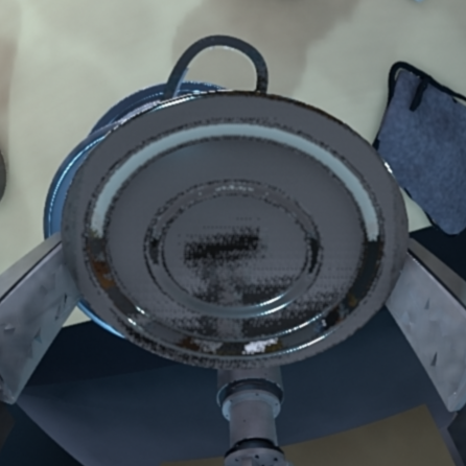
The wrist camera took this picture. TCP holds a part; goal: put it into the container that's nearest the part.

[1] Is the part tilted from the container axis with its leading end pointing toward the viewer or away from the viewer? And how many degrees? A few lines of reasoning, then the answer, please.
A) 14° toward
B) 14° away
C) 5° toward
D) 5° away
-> If it were straight, the part would be seen about 26° from end-on
It's seen about 40° from end-on
Its back end leans 40 - 26 = 14° away from the viewer, so its leading end points toward the viewer
=> A

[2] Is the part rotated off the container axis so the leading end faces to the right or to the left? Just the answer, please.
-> left

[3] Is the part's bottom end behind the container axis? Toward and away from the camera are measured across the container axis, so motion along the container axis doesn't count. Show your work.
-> Leading end at (234, 256), container at (156, 250)
Gap along the axis ≈ 12.2 mm
Pushed straight in, it lands at (233, 235)
Its miss has a component of 34.3 px toward the viewer
Scale that way ≈ 3.49 px/mm
Offset = 34.3 / 3.49 = 9.8 mm
=> no

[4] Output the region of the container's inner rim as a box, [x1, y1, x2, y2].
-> [50, 126, 278, 341]

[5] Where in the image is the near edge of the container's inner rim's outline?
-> (185, 128)

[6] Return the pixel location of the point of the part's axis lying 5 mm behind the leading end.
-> (233, 271)

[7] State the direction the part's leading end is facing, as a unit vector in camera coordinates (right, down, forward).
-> [0.01, -0.65, 0.76]

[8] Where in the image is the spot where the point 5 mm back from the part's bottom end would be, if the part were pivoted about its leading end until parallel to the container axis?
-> (234, 266)
